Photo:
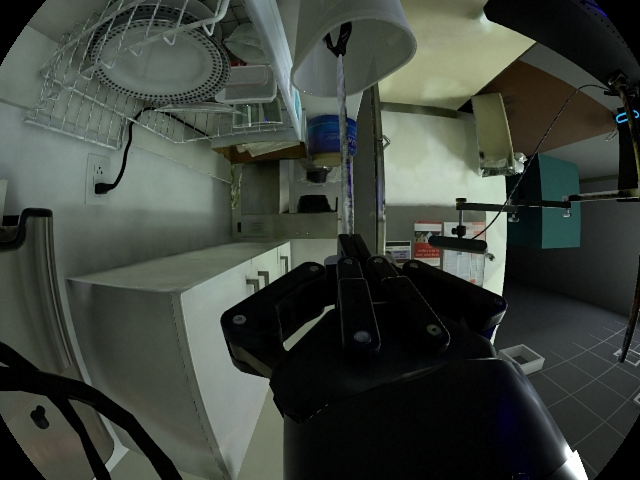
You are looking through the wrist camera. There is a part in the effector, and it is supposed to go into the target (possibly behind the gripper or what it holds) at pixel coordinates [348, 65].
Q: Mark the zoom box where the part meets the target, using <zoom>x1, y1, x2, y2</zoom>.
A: <zoom>190, 0, 420, 230</zoom>
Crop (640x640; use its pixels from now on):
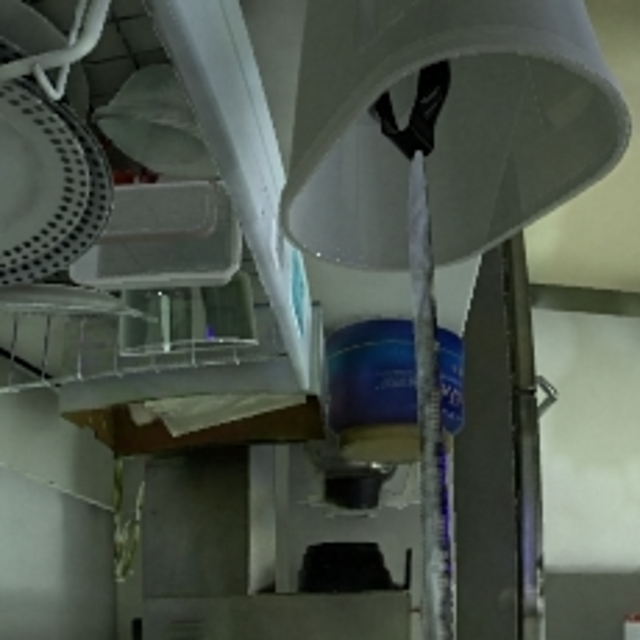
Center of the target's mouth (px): (440, 181)
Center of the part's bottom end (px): (416, 154)
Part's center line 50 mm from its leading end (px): (423, 245)
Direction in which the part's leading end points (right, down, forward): [0.00, -0.99, 0.16]
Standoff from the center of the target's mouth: 0.8 mm
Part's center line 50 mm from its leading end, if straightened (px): (422, 264)
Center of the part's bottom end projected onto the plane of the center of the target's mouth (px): (416, 152)
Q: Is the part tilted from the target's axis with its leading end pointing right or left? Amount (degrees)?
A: Left, 0.9°
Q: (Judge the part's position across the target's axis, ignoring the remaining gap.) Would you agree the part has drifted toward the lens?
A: Yes
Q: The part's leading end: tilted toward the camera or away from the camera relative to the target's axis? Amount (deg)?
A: Away, 13.0°
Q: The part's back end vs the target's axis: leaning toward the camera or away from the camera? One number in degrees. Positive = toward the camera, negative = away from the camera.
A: 13.0
